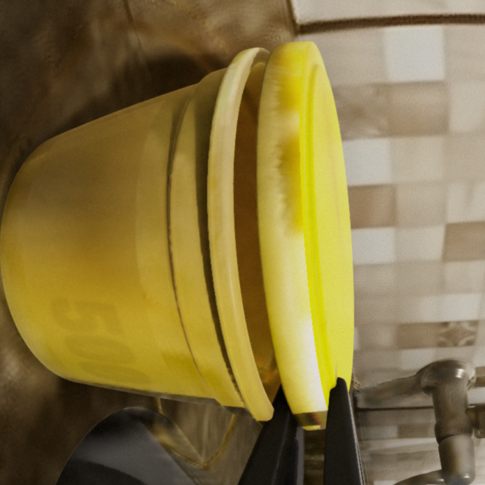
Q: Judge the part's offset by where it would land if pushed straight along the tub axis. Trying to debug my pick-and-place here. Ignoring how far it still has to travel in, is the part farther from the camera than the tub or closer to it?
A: Farther

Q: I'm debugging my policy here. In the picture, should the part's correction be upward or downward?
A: Downward

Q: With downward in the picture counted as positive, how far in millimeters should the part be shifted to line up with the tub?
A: +1 mm
